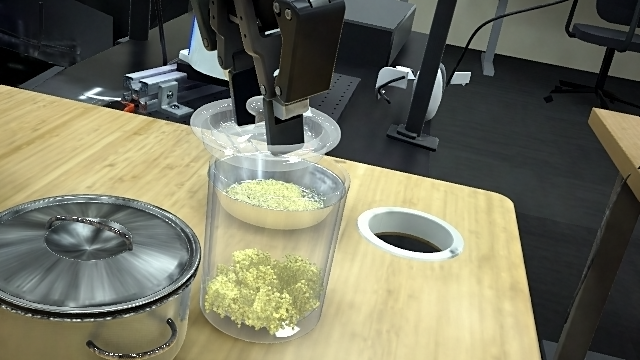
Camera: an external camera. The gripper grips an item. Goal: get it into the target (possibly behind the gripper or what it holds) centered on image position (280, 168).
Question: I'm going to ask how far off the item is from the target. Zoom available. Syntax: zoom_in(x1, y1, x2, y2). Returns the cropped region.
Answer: zoom_in(100, 0, 420, 320)
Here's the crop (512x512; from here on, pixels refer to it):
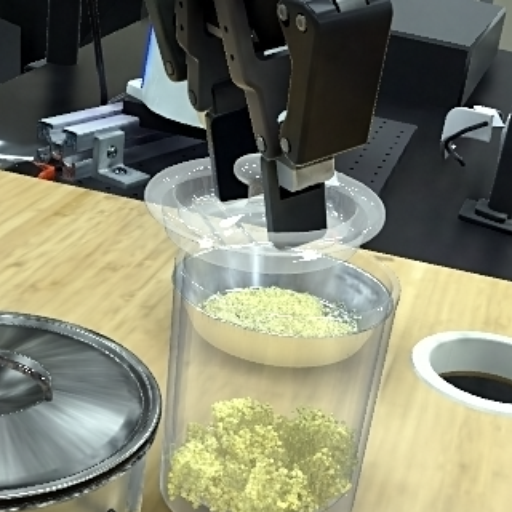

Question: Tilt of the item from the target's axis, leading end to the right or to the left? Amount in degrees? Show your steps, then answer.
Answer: Leading end at (263,233)
10 mm back along its center line: (265,209)
If it were straight, that would be at (266,209)
The difference has a component of 1.1 px to the left
At about 2.64 px/mm, that's 1.1 / 2.64 = 0.4 mm
Its upper end leans asin(0.4 / 10) = 2° that way, so its leading end points to the right
Final answer: Right, 2 degrees

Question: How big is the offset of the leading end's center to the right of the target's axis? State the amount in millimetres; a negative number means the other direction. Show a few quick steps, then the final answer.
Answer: Leading end at (263,233), target at (289,269)
Gap along the axis ≈ 9.0 mm
Pushed straight in, it lands at (260,255)
Its miss has a component of 30.3 px to the left
Scale that way ≈ 2.61 px/mm
Offset = 30.3 / 2.61 = 11.6 mm
Final answer: -11.6

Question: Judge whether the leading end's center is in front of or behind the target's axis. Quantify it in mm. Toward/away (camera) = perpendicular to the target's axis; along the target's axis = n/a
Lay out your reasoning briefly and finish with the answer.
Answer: Leading end at (263,233), target at (289,269)
Gap along the axis ≈ 9.0 mm
Pushed straight in, it lands at (260,255)
Its miss has a component of 9.7 px away from the viewer
Scale that way ≈ 0.98 px/mm
Offset = 9.7 / 0.98 = 9.9 mm
Final answer: Behind, 9.9 mm

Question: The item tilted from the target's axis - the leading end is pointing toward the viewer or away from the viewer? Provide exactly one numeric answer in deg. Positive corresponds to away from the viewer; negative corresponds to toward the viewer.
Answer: +3

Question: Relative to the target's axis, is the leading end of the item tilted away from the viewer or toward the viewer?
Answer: Away

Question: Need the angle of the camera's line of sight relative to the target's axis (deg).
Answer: 68 degrees

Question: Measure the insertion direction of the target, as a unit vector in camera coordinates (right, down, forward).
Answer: [-0.16, 0.91, 0.39]

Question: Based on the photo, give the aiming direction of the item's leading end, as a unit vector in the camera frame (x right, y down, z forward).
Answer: [-0.11, 0.89, 0.43]

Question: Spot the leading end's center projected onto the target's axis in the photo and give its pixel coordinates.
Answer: (292,247)
